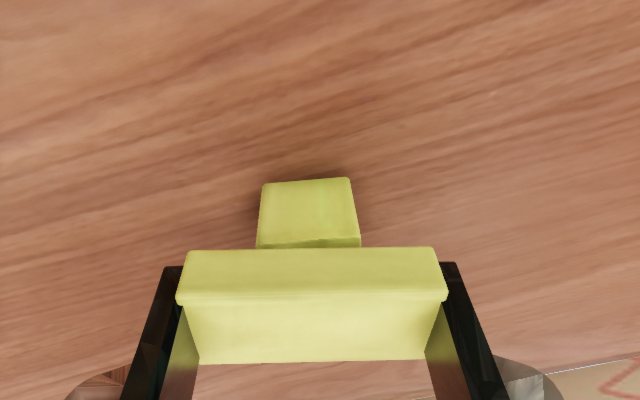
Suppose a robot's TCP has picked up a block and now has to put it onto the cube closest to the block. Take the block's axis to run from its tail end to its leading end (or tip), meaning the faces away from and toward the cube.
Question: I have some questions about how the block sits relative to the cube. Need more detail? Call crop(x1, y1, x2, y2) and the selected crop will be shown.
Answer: crop(70, 40, 430, 400)
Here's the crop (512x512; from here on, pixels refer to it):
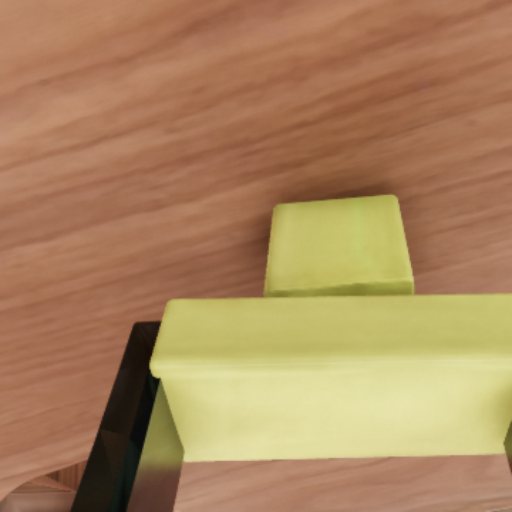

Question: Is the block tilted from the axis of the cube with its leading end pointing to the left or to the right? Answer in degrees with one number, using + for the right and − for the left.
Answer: 0

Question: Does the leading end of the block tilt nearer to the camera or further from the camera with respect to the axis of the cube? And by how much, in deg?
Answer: 4 deg nearer

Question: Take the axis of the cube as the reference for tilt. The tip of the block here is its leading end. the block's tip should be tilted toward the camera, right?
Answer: no

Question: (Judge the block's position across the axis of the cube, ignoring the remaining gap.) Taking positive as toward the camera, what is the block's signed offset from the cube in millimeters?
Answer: +5.0 mm

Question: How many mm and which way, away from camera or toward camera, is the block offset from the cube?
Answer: 5.0 mm toward the camera.

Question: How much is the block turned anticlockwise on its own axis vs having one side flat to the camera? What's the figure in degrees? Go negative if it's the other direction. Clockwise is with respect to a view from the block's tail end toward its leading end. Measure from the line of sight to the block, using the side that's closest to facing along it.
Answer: -1

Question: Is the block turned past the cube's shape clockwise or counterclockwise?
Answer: clockwise

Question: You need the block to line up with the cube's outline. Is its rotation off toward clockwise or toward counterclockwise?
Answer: It's off toward clockwise.
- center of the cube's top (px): (343, 338)
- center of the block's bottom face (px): (343, 346)
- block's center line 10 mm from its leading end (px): (344, 391)
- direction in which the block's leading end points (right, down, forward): [-0.03, -0.64, 0.77]
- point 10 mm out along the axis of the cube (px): (345, 378)
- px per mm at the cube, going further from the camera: 3.5
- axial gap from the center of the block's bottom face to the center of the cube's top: 6.6 mm
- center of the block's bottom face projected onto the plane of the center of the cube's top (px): (342, 321)
